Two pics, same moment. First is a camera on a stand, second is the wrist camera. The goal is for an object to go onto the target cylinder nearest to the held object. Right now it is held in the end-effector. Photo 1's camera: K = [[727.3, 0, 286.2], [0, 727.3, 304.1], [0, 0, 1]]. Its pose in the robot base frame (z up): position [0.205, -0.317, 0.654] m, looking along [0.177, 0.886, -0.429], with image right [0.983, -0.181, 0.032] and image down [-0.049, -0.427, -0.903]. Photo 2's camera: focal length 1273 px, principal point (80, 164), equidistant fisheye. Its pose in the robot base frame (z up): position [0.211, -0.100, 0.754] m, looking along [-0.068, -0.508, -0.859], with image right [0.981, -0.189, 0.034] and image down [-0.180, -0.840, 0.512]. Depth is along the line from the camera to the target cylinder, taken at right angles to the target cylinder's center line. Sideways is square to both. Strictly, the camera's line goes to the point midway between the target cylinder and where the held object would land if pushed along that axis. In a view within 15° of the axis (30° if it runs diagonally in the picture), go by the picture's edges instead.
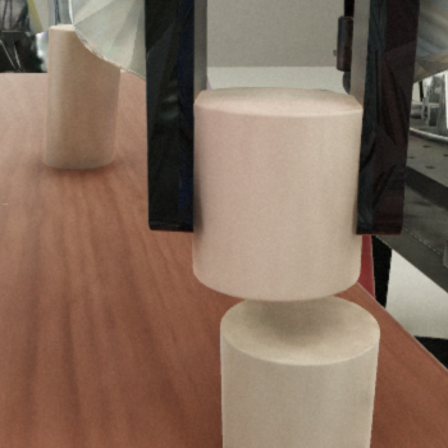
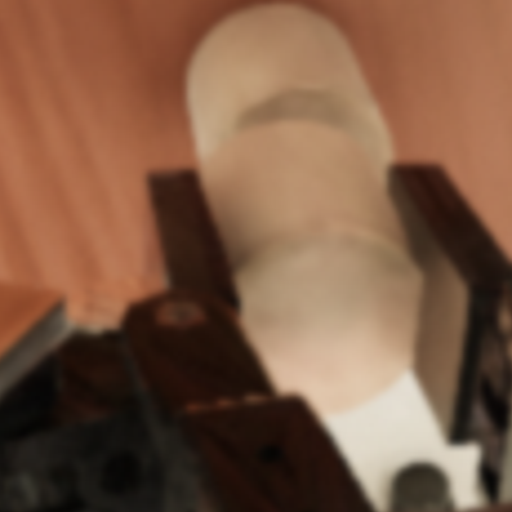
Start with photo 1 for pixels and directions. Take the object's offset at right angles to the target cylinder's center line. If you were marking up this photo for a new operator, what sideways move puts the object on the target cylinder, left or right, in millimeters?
Right, 4.5 mm
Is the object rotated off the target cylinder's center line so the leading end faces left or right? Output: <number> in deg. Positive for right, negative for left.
0
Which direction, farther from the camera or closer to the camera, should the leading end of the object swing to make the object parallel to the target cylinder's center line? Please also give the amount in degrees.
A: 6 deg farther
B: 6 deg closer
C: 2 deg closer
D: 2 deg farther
D
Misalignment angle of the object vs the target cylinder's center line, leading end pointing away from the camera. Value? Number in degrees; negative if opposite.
-2
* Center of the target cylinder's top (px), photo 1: (300, 322)
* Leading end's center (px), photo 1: (276, 270)
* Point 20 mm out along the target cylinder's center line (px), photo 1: (304, 217)
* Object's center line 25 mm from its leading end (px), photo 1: (281, 125)
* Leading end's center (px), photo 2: (282, 209)
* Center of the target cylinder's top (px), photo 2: (300, 173)
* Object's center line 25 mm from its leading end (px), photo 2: (316, 311)
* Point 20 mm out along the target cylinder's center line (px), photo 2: (327, 249)
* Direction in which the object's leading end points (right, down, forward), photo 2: [-0.04, -0.48, 0.87]
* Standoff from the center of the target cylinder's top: 10.0 mm
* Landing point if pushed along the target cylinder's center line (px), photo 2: (271, 172)
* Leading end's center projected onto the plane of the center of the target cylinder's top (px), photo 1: (275, 321)
